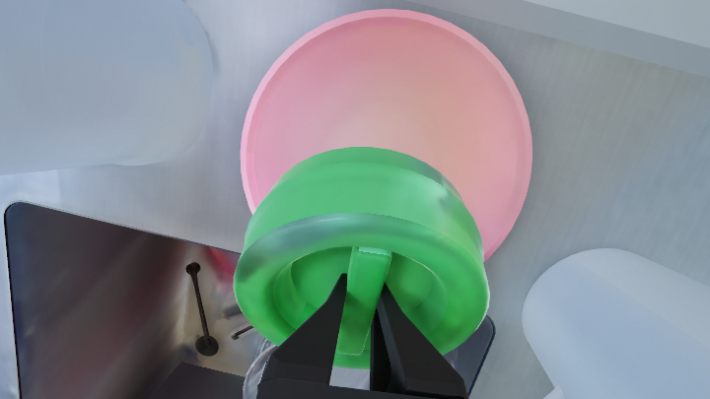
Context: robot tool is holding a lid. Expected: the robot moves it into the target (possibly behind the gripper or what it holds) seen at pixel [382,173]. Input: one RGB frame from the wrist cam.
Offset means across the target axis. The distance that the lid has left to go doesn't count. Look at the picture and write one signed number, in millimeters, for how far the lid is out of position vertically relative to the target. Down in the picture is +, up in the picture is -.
+34.5 mm
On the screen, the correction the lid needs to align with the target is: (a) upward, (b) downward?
(a) upward
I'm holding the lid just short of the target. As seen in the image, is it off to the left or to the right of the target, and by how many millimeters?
To the left, 10.7 mm
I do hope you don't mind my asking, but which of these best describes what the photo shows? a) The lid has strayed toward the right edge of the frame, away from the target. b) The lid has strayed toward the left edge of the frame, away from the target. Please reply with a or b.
b
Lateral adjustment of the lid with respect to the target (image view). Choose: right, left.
Right
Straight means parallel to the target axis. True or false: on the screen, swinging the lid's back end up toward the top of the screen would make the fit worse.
False
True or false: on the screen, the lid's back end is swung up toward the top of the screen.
False
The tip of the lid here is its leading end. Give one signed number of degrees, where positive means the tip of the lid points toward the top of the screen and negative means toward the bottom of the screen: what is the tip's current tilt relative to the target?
23
